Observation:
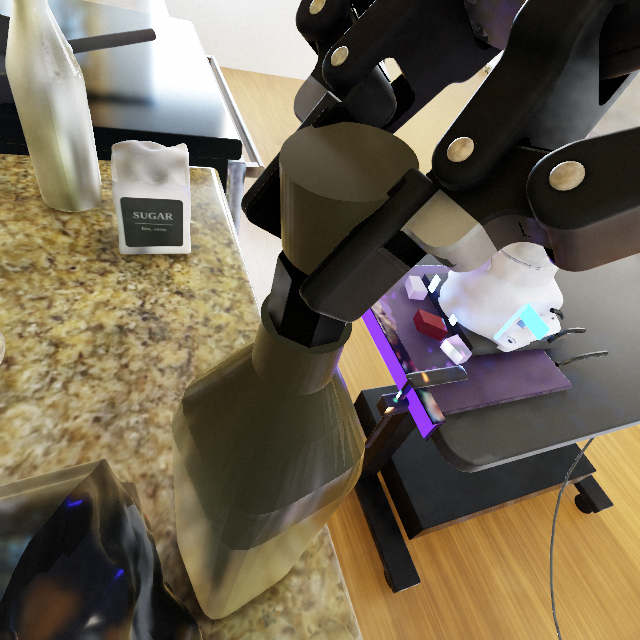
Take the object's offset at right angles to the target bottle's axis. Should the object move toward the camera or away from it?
toward
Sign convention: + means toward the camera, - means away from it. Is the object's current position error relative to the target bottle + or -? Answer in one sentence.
The error is -.
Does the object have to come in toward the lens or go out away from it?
in
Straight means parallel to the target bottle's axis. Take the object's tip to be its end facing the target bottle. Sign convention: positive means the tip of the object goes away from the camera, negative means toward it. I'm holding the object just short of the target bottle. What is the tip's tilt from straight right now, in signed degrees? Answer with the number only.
9
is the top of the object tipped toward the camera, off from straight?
yes
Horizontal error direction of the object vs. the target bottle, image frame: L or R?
R
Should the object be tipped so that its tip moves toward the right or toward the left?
Its tip should move toward the left.
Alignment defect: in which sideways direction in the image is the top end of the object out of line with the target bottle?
Left
